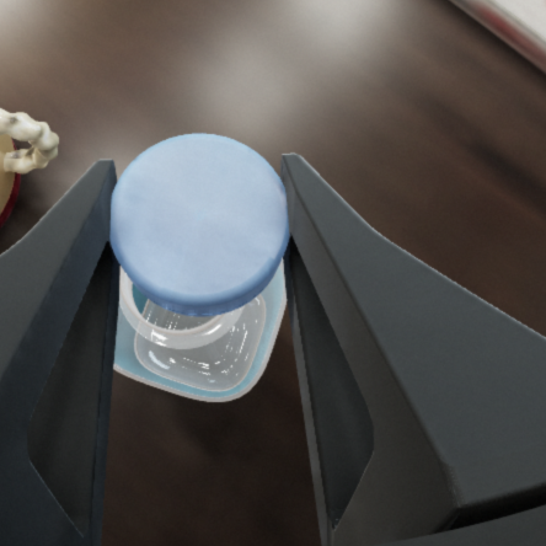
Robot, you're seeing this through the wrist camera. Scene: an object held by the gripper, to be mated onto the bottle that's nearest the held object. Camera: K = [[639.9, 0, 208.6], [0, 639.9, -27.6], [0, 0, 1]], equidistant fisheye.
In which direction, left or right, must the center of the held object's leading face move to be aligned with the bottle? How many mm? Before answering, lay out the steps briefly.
Lower end at (201, 236), bottle at (177, 275)
Gap along the axis ≈ 27.1 mm
Pushed straight on, it lands at (205, 263)
Its miss has a component of 27.6 px right
Scale that way ≈ 4.48 px/mm
Offset = 27.6 / 4.48 = 6.2 mm
=> Left, 6.2 mm
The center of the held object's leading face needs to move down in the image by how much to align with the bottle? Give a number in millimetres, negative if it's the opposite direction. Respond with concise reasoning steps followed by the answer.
Lower end at (201, 236), bottle at (177, 275)
Gap along the axis ≈ 27.1 mm
Pushed straight on, it lands at (205, 263)
Its miss has a component of 11.7 px up in the image
Scale that way ≈ 4.26 px/mm
Offset = 11.7 / 4.26 = 2.7 mm
=> 2.7
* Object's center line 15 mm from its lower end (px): (198, 215)
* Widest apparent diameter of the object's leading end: 165 px
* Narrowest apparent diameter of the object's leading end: 155 px
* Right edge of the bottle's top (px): (238, 274)
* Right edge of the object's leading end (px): (284, 235)
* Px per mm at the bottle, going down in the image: 4.3
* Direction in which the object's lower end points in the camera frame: [0.01, 0.60, 0.80]
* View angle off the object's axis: 14°
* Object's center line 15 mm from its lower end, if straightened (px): (197, 216)
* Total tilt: 1°
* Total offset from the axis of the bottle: 6.8 mm
